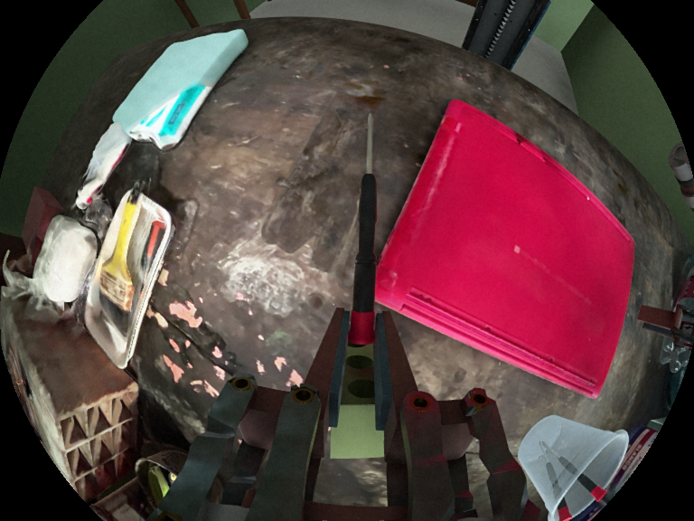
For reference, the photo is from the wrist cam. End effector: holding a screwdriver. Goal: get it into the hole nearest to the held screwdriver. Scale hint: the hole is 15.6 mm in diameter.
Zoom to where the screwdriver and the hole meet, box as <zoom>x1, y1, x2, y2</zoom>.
<zoom>290, 230, 470, 410</zoom>
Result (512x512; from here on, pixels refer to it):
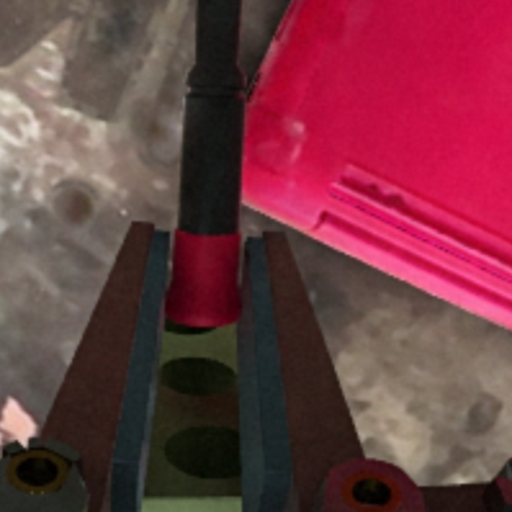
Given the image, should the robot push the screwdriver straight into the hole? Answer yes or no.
No. Tilt the screwdriver's rear end 7° toward the viewer, pivoting on its leading end. Move the screwdriver 7.7 mm away from the viewer. Then push it straight in.
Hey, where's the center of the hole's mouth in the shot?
(196, 375)
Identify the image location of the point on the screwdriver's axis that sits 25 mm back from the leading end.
(210, 177)
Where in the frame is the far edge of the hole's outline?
(198, 357)
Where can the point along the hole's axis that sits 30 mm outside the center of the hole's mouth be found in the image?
(207, 234)
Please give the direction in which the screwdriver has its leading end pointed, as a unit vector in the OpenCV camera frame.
[-0.05, 1.00, 0.00]
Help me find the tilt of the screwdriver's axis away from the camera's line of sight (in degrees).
72
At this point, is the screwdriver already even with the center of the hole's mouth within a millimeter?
No
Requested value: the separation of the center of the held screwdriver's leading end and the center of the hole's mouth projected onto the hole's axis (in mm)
17.2
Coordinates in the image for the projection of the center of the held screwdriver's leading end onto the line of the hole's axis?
(203, 297)
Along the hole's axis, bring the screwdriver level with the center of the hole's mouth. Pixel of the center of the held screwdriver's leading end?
(196, 395)
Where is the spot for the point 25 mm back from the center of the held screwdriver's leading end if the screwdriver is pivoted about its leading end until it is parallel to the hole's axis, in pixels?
(212, 180)
